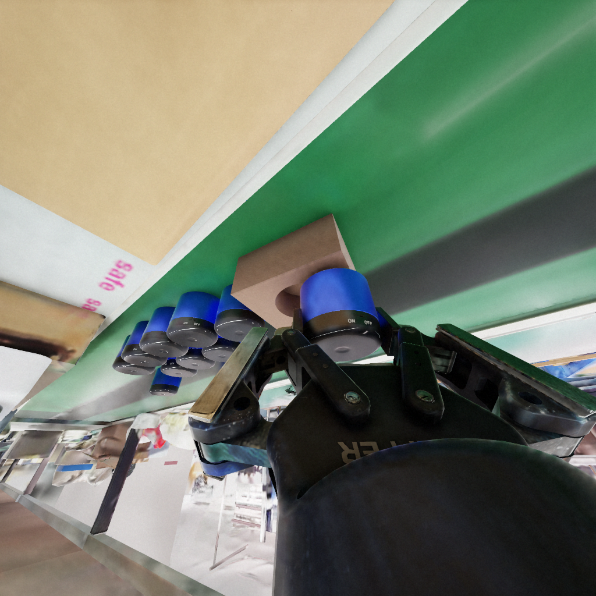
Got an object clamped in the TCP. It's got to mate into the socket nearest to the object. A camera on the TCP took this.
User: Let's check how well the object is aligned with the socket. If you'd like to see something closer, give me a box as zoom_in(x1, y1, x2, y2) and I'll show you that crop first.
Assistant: zoom_in(220, 170, 480, 430)
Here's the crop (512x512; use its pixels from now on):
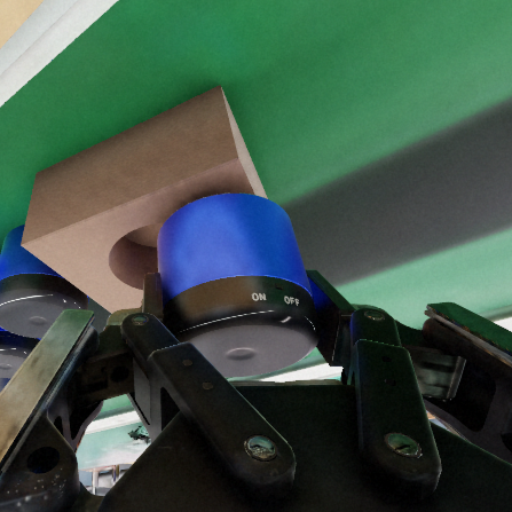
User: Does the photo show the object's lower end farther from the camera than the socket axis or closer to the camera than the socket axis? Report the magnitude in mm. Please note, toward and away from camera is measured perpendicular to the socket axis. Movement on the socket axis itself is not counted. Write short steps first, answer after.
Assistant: Leading end at (223, 239), socket at (168, 261)
Gap along the axis ≈ 5.6 mm
Pushed straight in, it lands at (221, 230)
Its miss has a component of 25.0 px closer to the camera
Scale that way ≈ 1.26 px/mm
Offset = 25.0 / 1.26 = 19.8 mm
=> 19.8 mm closer
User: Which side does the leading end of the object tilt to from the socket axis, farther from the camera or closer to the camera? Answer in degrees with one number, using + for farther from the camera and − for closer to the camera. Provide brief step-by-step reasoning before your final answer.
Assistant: If it were straight, the object would be seen about 52° from end-on
It's seen about 52° from end-on
Its back end leans 52 - 52 = 0°
=> 0
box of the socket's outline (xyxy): [108, 222, 228, 292]
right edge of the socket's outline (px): (228, 254)
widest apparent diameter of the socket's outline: 120 px
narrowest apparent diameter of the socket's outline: 69 px
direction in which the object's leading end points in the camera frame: [-0.01, -0.80, 0.60]
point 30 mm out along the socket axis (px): (171, 314)
